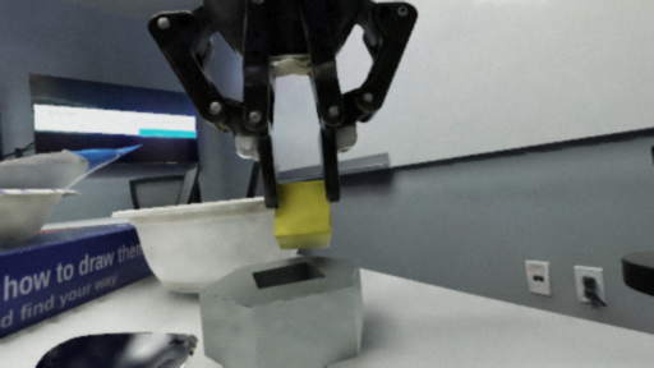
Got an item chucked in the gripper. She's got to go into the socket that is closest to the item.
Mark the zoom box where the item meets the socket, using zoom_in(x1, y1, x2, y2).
zoom_in(250, 160, 420, 330)
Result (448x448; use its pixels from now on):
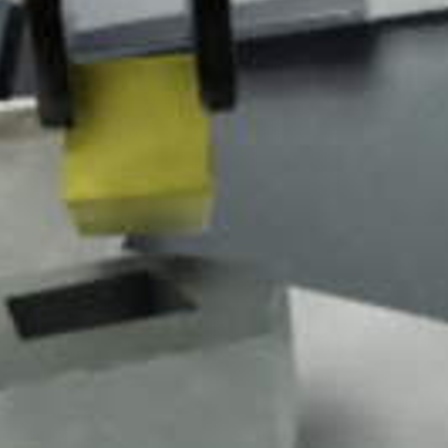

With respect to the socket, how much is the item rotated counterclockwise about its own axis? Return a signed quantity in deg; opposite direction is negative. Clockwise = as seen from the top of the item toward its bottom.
-15.5

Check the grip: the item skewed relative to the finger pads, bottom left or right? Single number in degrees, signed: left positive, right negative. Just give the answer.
2.4

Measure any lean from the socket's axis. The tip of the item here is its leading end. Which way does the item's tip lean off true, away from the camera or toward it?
Toward

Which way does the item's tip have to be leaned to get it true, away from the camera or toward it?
Away

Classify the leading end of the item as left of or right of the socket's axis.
right

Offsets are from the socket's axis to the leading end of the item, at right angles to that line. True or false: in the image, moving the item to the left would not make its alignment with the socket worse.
True

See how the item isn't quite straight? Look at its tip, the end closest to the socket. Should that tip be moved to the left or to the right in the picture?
Right

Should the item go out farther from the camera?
No

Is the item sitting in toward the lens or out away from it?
out

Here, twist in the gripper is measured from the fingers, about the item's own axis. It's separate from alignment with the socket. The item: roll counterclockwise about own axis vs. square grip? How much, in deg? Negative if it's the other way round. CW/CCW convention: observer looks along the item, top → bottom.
1.1
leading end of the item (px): (141, 218)
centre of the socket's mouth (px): (94, 301)
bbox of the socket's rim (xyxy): [3, 270, 195, 338]
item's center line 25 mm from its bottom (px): (137, 103)
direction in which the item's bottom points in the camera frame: [0.06, 0.90, -0.43]
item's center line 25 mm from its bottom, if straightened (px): (129, 93)
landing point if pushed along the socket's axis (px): (146, 271)
